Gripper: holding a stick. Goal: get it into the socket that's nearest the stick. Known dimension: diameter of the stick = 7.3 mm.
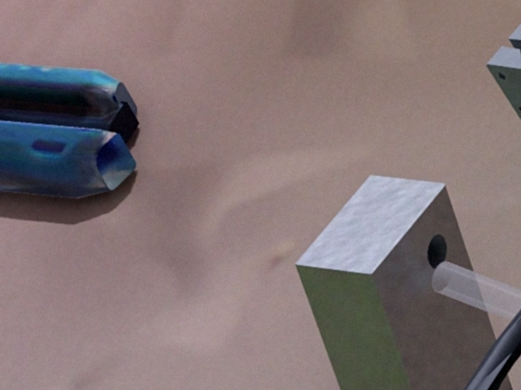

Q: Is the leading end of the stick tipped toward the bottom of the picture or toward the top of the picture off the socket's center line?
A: Up
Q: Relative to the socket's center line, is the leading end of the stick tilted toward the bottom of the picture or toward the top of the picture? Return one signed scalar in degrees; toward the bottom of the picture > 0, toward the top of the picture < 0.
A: -11
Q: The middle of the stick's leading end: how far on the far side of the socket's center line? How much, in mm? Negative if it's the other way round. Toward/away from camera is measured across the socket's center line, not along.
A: -2
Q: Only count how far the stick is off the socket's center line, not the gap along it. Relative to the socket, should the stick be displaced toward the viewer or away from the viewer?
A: Away from the viewer
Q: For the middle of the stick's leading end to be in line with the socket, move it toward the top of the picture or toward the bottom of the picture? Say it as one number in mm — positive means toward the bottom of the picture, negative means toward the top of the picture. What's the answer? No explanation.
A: -6
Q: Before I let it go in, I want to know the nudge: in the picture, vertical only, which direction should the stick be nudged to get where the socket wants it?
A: Up
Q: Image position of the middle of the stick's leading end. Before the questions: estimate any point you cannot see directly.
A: [441, 276]
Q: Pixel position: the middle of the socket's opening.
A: [437, 251]
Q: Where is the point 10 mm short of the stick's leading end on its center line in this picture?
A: [475, 289]
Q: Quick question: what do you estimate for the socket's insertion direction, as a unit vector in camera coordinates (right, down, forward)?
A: [-0.81, -0.10, 0.58]
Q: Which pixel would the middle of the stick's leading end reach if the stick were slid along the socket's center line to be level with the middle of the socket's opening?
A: [429, 275]
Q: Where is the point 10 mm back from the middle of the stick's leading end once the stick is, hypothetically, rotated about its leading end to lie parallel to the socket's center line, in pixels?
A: [478, 281]
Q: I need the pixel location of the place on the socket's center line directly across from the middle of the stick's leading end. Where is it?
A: [449, 253]
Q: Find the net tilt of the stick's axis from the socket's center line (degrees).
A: 12
